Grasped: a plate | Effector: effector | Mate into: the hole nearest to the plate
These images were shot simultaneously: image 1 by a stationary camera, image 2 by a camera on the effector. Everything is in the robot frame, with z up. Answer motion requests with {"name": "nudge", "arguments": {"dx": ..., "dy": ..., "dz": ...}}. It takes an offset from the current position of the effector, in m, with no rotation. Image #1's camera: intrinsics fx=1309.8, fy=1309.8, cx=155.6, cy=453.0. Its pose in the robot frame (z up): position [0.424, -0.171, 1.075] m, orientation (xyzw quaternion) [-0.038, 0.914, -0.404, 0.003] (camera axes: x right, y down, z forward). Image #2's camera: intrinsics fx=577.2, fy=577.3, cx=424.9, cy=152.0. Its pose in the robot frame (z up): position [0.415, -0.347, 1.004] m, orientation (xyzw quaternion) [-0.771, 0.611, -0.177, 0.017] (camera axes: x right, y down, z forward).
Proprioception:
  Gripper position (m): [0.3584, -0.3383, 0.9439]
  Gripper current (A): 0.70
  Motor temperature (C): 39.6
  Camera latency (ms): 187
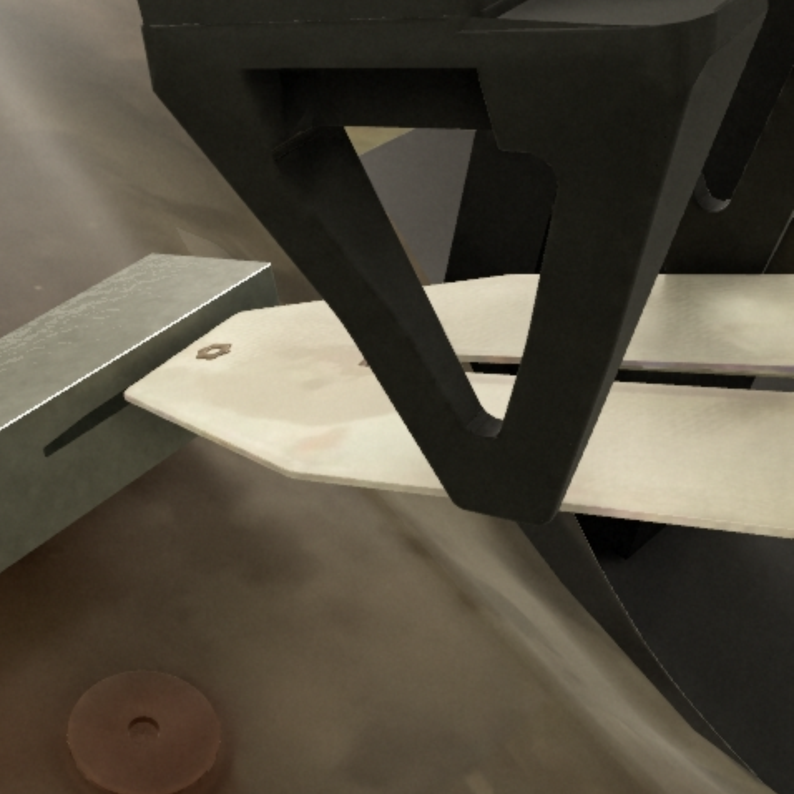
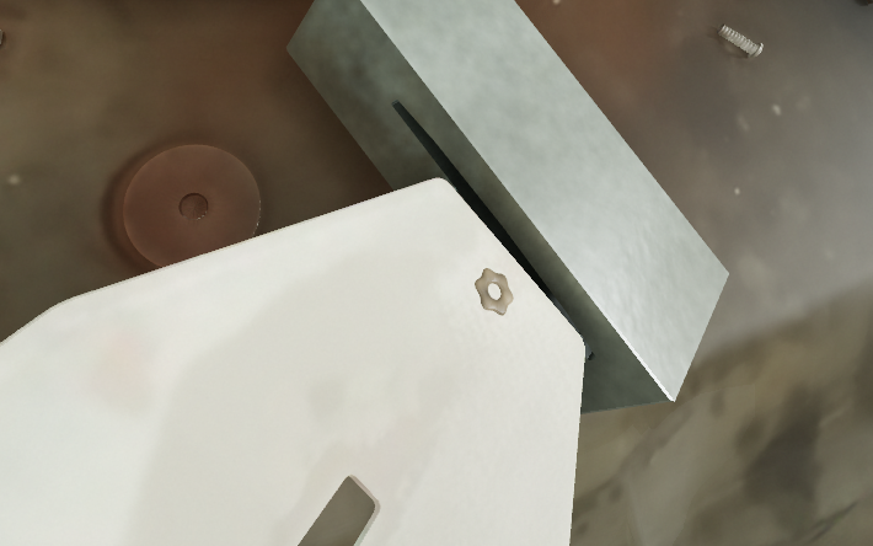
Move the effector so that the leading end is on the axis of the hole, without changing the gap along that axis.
{"name": "nudge", "arguments": {"dx": 0.0016, "dy": 0.0046, "dz": -0.0040}}

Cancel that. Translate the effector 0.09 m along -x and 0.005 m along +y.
{"name": "nudge", "arguments": {"dx": -0.0900, "dy": 0.0050, "dz": 0.0000}}
